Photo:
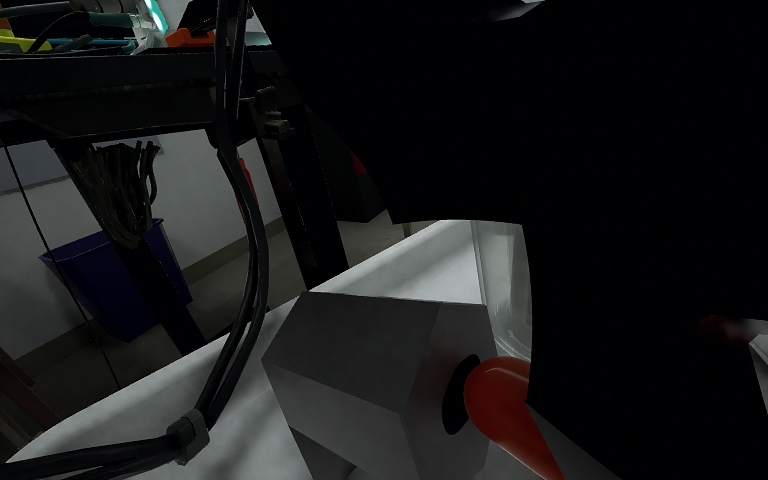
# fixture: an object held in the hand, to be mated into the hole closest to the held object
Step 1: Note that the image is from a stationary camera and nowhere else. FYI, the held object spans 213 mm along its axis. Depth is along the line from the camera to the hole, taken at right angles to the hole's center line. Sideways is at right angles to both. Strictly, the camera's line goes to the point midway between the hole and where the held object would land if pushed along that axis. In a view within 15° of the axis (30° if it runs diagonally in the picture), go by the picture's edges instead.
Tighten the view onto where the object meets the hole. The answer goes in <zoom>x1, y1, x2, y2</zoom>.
<zoom>360, 240, 580, 460</zoom>
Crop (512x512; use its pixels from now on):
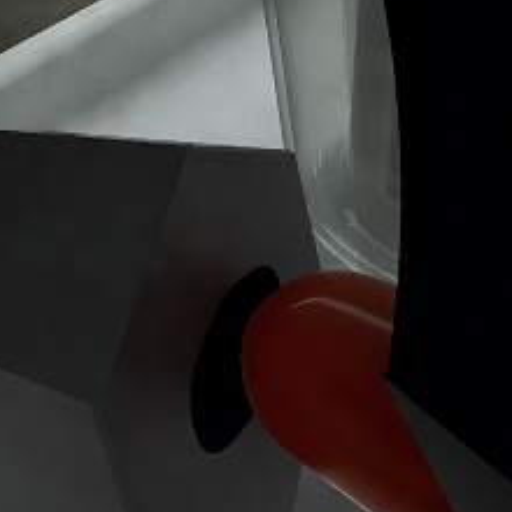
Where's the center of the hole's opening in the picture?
(242, 353)
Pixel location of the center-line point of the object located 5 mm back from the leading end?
(311, 344)
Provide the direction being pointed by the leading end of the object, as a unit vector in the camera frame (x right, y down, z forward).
[-0.55, -0.11, 0.83]
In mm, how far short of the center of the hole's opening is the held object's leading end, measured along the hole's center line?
1.2 mm
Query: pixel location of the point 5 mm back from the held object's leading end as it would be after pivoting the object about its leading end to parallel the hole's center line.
(318, 331)
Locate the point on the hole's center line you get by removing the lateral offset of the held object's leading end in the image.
(254, 356)
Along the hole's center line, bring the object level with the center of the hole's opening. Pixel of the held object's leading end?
(255, 316)
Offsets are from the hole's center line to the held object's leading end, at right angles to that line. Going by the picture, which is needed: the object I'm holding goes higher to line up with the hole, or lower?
lower
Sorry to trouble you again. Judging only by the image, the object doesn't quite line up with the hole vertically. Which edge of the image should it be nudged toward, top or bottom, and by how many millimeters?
Bottom, 3.4 mm
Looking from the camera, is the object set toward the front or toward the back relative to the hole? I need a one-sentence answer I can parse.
It is set toward the back.
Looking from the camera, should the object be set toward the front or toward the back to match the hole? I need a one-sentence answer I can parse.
It should be set toward the front.
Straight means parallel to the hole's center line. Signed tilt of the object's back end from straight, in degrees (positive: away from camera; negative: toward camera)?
-10°
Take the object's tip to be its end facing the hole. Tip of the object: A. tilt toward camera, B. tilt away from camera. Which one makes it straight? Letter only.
A
